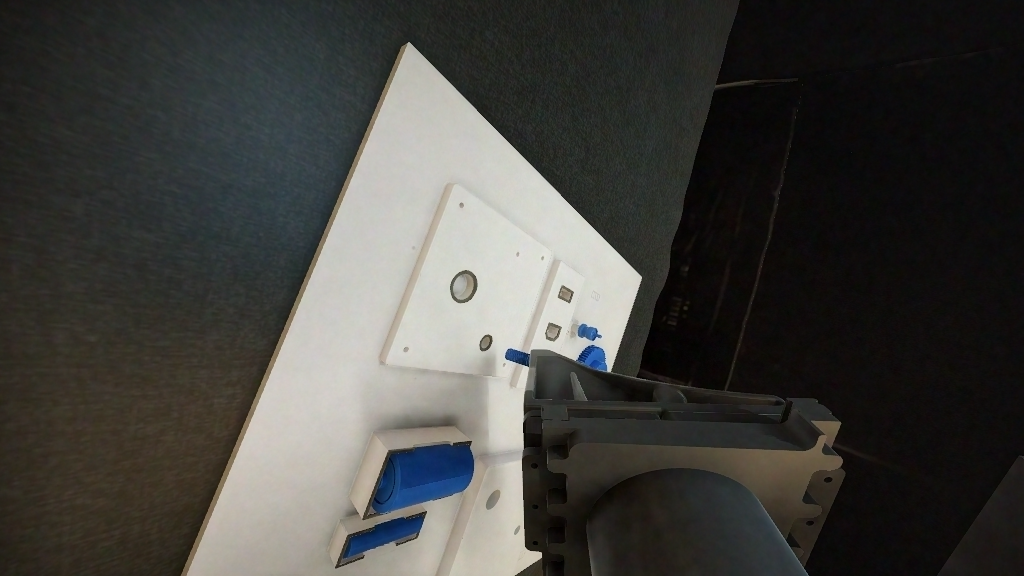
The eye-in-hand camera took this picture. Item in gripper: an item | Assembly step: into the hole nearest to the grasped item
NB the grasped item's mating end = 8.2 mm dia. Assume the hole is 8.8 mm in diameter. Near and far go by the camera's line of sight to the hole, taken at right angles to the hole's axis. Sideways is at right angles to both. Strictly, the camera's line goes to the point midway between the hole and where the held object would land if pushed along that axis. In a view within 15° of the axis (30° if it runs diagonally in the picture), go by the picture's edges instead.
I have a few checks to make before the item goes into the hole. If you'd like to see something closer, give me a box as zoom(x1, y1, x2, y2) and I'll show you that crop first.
zoom(450, 290, 550, 390)
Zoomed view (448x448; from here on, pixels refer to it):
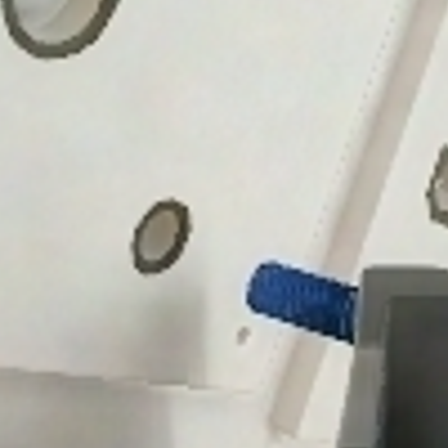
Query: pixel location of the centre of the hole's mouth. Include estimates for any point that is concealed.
(161, 236)
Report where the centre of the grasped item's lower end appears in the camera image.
(261, 286)
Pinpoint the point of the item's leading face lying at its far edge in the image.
(273, 292)
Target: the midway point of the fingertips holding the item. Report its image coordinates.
(407, 311)
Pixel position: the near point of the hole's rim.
(144, 228)
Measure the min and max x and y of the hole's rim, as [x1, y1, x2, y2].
[140, 210, 181, 263]
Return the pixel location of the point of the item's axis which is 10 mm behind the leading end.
(318, 304)
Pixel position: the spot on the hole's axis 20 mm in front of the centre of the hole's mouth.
(248, 279)
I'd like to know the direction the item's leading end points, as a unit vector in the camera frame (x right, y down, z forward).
[-0.84, -0.16, 0.52]
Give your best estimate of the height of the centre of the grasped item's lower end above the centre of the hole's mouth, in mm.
22.7
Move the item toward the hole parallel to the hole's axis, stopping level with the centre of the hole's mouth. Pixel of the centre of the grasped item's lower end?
(161, 237)
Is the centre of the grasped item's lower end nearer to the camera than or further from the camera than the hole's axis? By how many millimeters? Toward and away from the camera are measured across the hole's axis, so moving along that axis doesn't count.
0.1 mm further
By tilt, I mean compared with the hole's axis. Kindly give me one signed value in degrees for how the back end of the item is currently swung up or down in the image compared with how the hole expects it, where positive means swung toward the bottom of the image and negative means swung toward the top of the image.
-7°
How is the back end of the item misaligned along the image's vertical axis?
Tilted up
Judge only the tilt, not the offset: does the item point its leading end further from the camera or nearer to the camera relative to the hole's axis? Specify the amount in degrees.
9 deg nearer
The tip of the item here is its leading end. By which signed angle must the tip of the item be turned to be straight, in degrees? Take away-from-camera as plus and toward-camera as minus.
+9°
